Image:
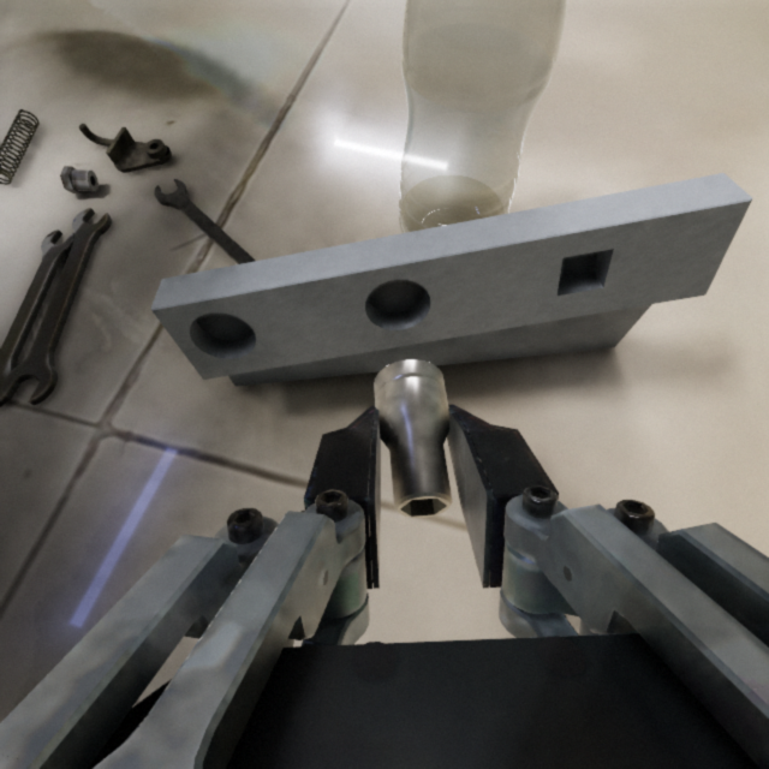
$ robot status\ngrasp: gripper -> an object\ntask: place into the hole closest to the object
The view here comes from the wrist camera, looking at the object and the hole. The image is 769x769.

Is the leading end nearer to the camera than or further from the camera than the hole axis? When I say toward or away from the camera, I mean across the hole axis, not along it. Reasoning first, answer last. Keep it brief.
Leading end at [408, 377], hole at [397, 306]
Gap along the axis ≈ 37.0 mm
Pushed straight in, it lands at [397, 298]
Its miss has a component of 7.4 px nearer to the camera
Scale that way ≈ 2.13 px/mm
Offset = 7.4 / 2.13 = 3.5 mm
=> nearer
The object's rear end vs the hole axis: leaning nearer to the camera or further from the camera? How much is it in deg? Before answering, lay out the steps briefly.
If it were straight, the object would be seen about 50° from end-on
It's seen about 52° from end-on
Its rear end leans 52 - 50 = 2° further from the camera, so its leading end points nearer to the camera
=> 2° further
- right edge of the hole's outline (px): [430, 301]
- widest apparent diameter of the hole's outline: 66 px
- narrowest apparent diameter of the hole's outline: 50 px
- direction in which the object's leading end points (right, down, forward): [-0.06, -0.79, 0.61]
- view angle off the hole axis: 41°
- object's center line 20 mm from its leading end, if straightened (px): [415, 431]
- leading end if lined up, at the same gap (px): [408, 384]
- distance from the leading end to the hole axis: 3.5 mm
